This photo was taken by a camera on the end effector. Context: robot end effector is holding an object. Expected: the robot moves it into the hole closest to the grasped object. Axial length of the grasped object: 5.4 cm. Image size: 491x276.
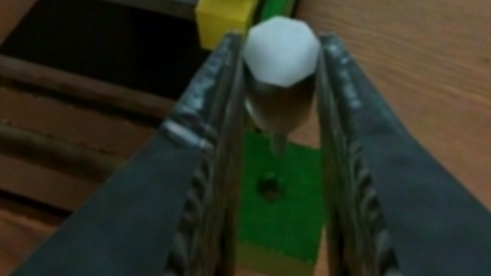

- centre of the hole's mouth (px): [270, 188]
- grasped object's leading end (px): [279, 154]
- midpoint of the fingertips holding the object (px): [281, 56]
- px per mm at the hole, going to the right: 3.6
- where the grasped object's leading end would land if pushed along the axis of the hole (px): [278, 173]
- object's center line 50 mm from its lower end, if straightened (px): [282, 47]
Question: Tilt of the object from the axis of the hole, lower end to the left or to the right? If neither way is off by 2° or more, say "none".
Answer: none
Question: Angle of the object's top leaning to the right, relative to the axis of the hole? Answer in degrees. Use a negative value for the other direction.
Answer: 0
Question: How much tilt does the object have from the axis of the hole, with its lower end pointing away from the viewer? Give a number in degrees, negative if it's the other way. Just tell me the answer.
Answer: +3
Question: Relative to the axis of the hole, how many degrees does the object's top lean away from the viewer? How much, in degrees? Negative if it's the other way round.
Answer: -3
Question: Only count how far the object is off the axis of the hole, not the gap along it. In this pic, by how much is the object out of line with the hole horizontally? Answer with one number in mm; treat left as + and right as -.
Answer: -2.1 mm
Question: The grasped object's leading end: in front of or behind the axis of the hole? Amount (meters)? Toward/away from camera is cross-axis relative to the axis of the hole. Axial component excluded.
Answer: behind, 0.0038 m
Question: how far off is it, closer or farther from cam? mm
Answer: farther, 3.8 mm
